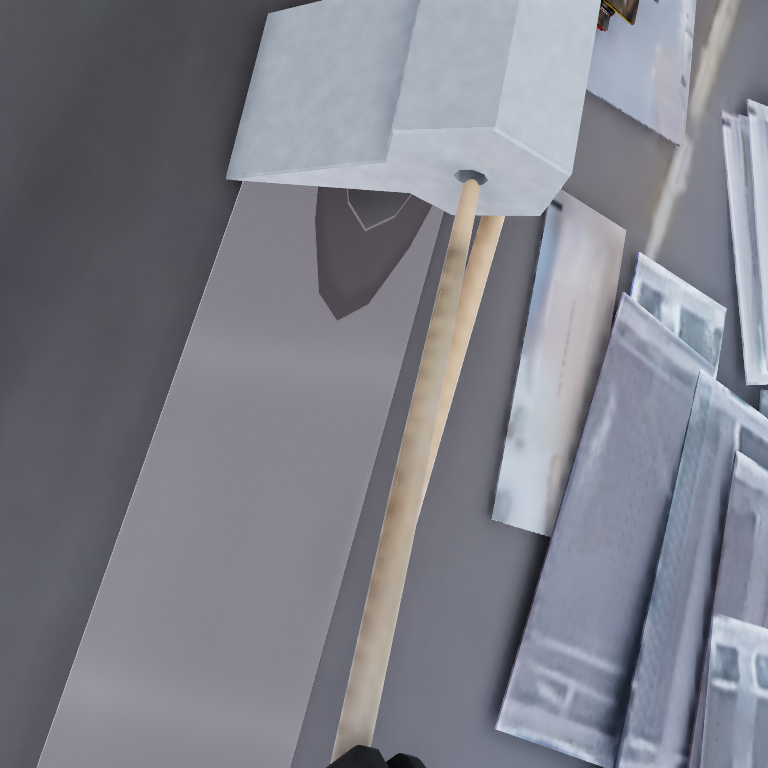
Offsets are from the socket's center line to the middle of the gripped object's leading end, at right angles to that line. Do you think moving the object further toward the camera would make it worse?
Yes
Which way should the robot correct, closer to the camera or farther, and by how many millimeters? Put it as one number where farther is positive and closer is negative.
+2 mm
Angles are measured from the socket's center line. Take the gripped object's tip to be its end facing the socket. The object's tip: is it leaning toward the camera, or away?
away
